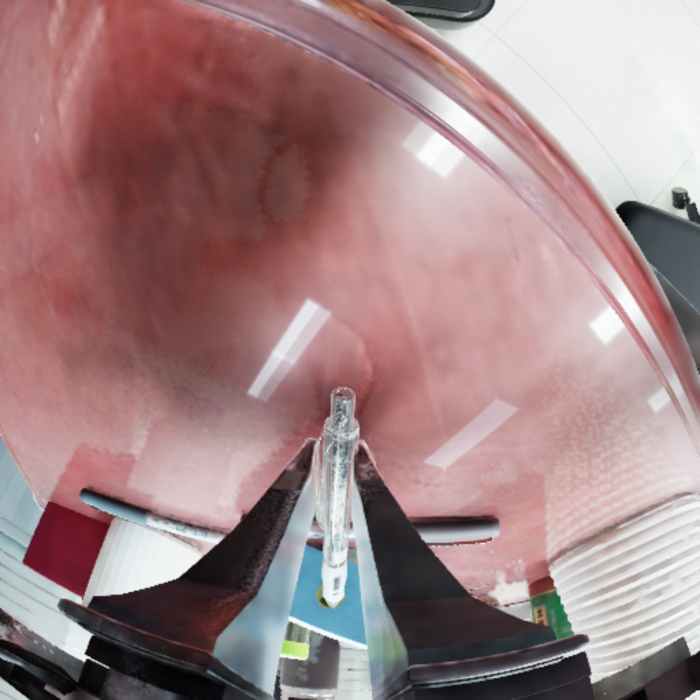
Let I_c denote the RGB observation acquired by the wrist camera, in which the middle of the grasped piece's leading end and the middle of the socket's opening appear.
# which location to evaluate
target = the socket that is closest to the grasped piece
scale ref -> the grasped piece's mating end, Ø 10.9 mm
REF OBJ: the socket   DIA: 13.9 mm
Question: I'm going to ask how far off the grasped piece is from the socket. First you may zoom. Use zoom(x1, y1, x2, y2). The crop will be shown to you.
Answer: zoom(250, 540, 390, 680)
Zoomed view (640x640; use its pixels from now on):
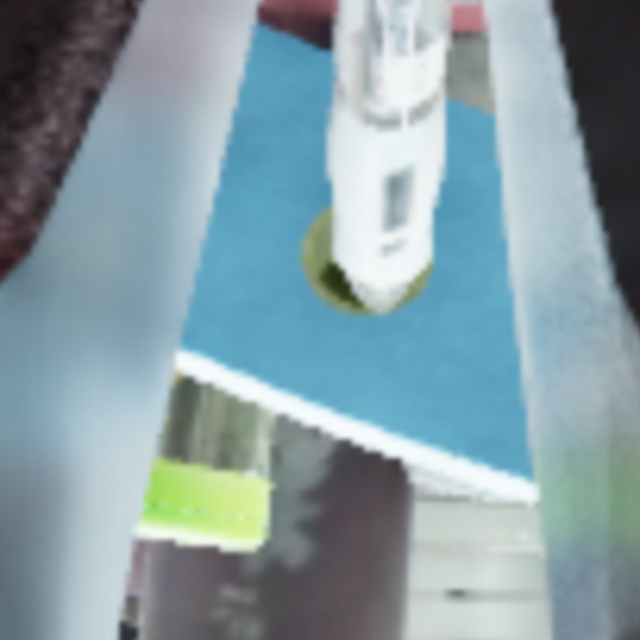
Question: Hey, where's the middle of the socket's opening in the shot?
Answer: (367, 256)
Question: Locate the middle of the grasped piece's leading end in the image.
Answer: (379, 300)
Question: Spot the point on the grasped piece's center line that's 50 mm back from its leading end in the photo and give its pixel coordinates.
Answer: (386, 120)
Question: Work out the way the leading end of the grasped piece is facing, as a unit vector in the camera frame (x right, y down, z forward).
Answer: [-0.05, 0.90, 0.44]
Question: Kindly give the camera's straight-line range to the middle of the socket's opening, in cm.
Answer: 21.5 cm
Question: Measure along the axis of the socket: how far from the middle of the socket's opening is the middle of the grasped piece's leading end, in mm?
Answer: Hard to tell from nearly end-on: roughly 1 to 24 mm. A look from the side would settle it.
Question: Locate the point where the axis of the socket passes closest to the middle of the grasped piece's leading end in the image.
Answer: (368, 246)
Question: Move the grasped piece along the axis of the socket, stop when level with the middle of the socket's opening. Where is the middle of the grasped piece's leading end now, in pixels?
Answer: (377, 308)
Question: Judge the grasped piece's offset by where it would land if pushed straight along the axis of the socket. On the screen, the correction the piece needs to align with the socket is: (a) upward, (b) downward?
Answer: (a) upward
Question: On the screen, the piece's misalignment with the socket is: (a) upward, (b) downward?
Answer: (b) downward
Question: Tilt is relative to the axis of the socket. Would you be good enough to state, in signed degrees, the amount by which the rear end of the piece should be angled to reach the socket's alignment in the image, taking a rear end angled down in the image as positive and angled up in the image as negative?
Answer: +13°
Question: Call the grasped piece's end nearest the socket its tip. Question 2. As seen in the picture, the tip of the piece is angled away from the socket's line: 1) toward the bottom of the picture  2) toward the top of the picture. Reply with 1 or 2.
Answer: 1
